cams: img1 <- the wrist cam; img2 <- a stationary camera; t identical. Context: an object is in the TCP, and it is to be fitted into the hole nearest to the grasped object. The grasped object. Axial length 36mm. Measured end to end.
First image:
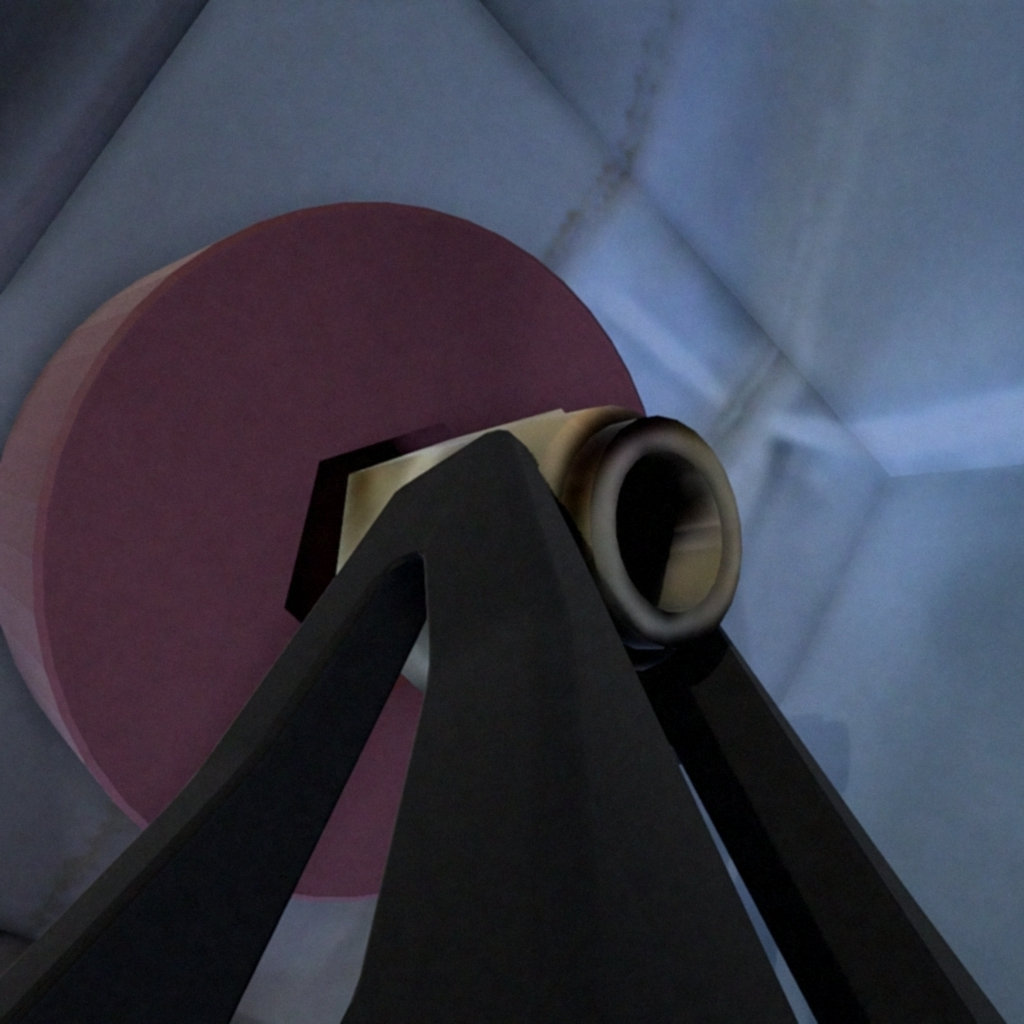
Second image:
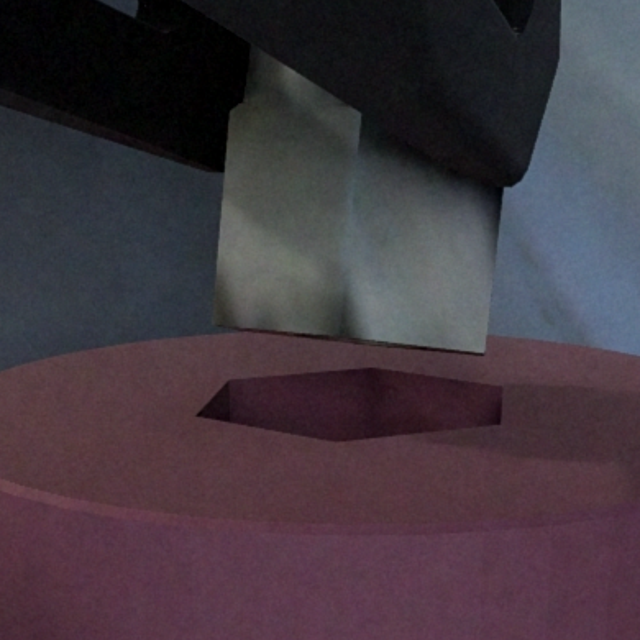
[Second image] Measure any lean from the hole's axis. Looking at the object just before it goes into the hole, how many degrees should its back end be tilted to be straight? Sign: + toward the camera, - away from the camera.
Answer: +11.4°
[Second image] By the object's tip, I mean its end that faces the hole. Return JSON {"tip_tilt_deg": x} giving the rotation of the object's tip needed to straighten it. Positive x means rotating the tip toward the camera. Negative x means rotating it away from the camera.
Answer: {"tip_tilt_deg": -11.4}
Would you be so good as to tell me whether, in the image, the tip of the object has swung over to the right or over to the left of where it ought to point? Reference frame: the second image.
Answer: It has swung 5.6° over to the left.
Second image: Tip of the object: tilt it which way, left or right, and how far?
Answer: 5.6° to the right
